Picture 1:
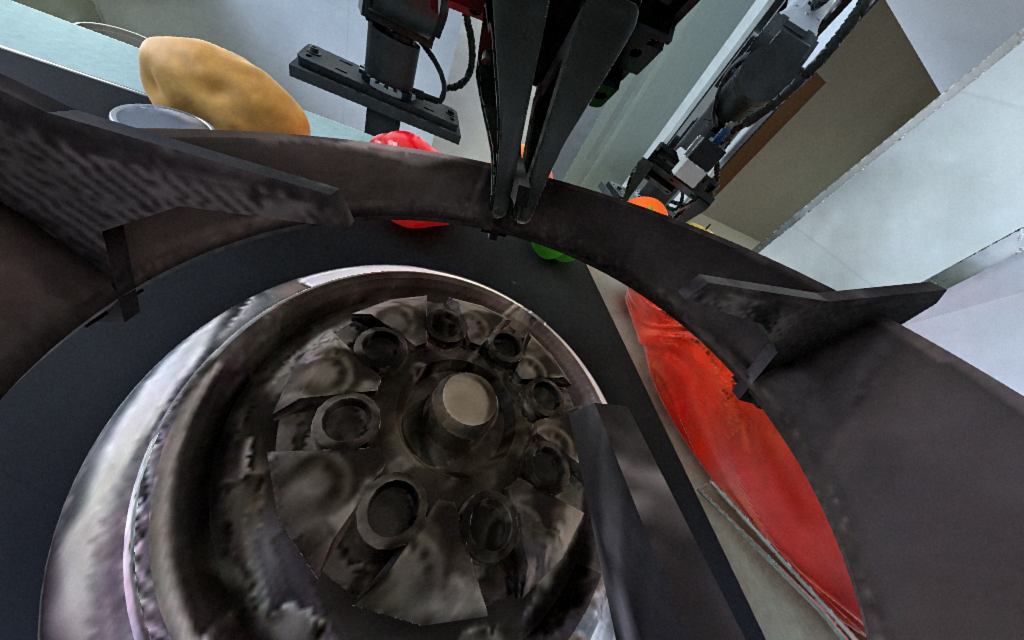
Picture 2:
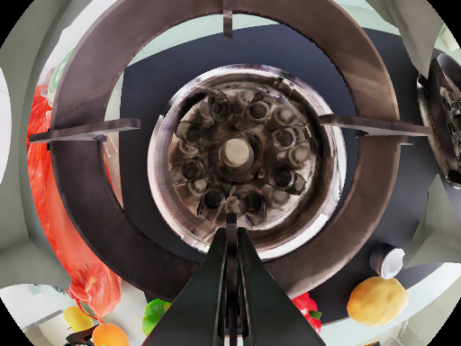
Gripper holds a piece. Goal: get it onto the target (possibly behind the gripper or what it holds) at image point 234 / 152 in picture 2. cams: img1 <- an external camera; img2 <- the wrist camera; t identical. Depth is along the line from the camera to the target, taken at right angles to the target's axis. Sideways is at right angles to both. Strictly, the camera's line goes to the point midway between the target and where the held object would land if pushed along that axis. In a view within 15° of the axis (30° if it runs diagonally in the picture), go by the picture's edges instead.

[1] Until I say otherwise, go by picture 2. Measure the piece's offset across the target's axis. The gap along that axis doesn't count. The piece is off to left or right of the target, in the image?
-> Right
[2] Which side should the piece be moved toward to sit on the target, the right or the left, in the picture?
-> left
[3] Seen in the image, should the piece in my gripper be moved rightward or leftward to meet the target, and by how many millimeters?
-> Leftward, 2.4 mm
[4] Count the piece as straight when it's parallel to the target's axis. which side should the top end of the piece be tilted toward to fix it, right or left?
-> left
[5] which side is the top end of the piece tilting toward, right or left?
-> right
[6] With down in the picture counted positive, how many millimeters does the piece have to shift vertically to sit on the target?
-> 9.2 mm
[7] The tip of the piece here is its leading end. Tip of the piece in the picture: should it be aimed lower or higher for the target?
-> lower
